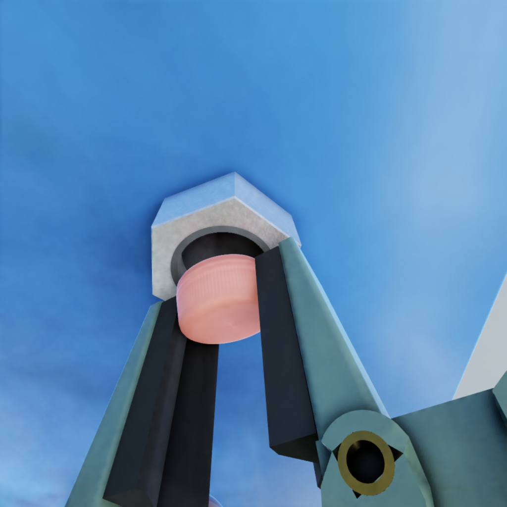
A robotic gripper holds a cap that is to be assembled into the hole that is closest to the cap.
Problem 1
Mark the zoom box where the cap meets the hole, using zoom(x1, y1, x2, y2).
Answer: zoom(140, 200, 320, 380)
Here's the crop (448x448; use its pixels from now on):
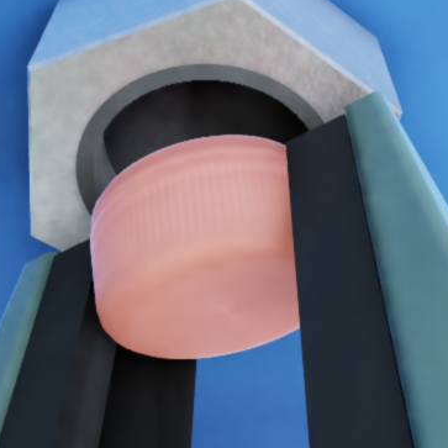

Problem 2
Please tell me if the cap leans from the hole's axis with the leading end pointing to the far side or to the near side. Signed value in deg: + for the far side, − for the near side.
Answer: -17

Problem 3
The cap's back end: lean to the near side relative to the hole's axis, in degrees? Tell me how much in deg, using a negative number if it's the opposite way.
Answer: -17

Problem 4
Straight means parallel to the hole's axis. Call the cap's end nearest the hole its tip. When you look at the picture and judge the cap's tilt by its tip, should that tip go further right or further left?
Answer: The tip should go further right.

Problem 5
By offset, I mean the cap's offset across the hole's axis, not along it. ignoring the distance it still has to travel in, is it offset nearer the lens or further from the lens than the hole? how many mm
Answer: nearer the lens, 2 mm

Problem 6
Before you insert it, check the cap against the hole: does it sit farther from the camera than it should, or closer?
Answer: Closer
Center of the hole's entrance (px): [208, 178]
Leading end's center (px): [206, 200]
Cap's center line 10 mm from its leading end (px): [221, 272]
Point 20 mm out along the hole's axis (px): [203, 289]
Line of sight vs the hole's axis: 37°
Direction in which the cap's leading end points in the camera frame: [-0.24, -0.77, 0.59]
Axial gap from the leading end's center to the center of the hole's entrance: 7 mm
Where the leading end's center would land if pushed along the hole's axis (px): [208, 165]
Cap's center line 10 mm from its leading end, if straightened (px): [203, 257]
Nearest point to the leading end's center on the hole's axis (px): [207, 213]
